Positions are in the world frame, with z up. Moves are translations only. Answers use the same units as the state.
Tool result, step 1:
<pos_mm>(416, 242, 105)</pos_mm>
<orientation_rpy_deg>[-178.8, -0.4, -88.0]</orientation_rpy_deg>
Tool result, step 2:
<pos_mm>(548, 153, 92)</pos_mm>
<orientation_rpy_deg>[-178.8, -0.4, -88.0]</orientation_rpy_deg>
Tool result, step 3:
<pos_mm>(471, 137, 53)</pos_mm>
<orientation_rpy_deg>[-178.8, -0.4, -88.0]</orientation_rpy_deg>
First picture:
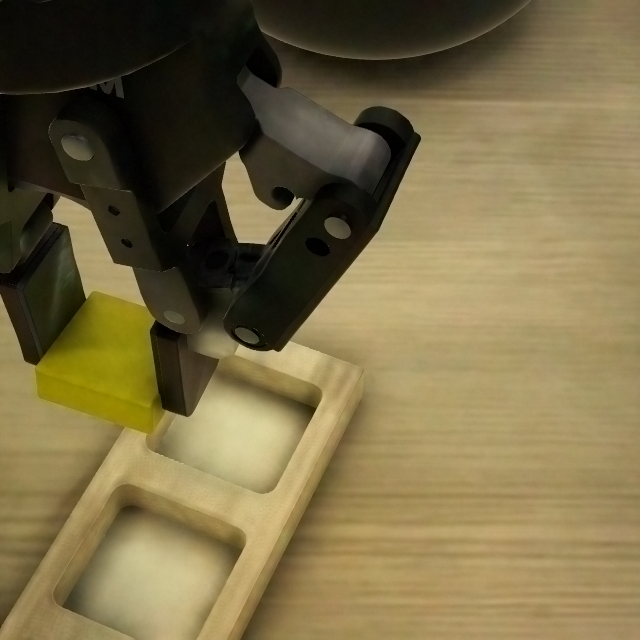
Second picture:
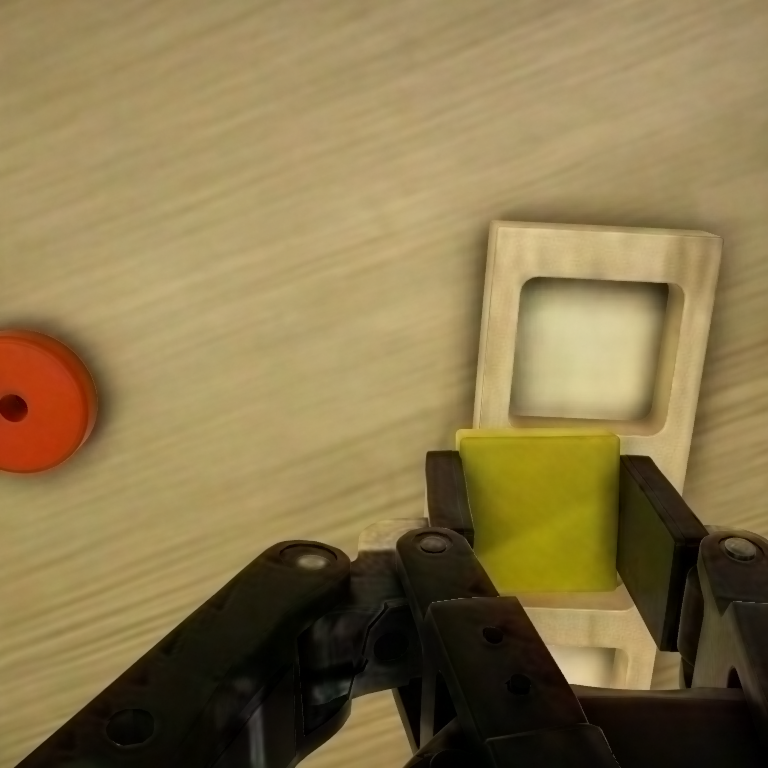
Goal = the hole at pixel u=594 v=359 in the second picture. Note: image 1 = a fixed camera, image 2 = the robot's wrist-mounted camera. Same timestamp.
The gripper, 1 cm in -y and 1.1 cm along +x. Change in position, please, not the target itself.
(11, -10, 0)
